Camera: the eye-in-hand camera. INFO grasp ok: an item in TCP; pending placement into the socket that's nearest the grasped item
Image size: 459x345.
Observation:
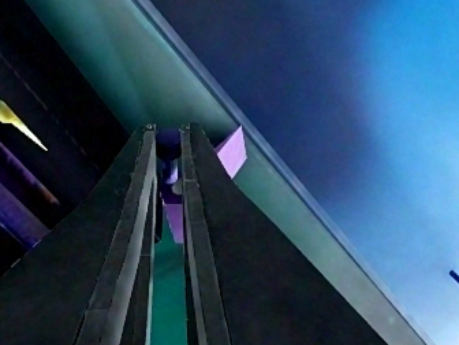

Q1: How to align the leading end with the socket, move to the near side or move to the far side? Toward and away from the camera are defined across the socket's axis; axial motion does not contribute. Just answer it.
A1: Near side
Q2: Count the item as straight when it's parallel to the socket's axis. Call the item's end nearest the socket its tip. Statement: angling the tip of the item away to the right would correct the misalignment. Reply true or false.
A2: true
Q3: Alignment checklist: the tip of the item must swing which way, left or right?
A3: right
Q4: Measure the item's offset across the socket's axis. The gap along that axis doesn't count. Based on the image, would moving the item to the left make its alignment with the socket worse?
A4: Yes
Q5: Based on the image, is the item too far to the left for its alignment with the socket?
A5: Yes
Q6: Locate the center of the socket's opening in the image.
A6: [181, 186]
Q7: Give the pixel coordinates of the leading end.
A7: [169, 179]
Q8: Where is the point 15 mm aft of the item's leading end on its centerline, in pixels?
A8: [168, 141]
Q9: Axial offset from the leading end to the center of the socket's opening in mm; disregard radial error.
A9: 2.2 mm
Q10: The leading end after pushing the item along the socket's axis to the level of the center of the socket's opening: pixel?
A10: [171, 184]
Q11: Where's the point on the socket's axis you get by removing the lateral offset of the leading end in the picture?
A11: [180, 180]
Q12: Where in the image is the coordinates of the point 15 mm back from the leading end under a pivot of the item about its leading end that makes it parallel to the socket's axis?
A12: [159, 140]
